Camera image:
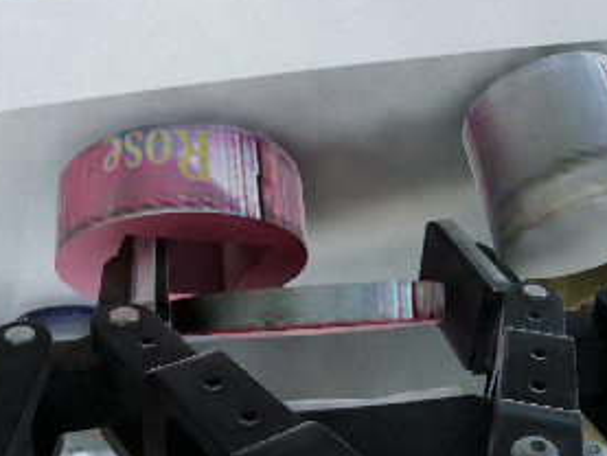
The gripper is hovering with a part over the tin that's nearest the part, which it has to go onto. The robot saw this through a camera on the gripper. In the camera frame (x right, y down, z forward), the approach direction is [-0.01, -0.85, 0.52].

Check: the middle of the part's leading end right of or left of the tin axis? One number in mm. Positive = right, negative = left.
+30.4
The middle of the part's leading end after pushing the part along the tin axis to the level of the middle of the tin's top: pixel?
[300, 246]
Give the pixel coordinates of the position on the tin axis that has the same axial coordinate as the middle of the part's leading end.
[183, 318]
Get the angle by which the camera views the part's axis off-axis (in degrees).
86°
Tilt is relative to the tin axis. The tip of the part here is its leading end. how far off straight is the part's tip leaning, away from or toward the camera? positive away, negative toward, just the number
-15°
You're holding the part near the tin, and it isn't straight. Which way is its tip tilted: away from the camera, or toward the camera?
toward
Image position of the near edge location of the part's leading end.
[319, 284]
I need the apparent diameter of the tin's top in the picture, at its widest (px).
255 px
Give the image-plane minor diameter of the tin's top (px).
98 px
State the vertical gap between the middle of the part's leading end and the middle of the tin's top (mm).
13.4 mm
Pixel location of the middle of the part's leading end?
[306, 297]
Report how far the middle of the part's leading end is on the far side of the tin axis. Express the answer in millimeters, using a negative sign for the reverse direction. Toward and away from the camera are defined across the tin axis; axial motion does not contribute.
-8.3
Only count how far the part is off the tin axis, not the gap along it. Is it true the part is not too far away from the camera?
Yes
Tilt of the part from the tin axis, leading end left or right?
right
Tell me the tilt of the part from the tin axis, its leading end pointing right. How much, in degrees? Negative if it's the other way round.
+2
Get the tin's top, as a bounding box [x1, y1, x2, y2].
[53, 211, 309, 310]
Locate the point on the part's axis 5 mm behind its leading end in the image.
[307, 318]
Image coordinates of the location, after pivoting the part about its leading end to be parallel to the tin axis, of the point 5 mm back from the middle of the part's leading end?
[308, 317]
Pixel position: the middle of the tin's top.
[181, 269]
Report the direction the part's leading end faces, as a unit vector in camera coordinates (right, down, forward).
[-0.01, -0.96, 0.28]
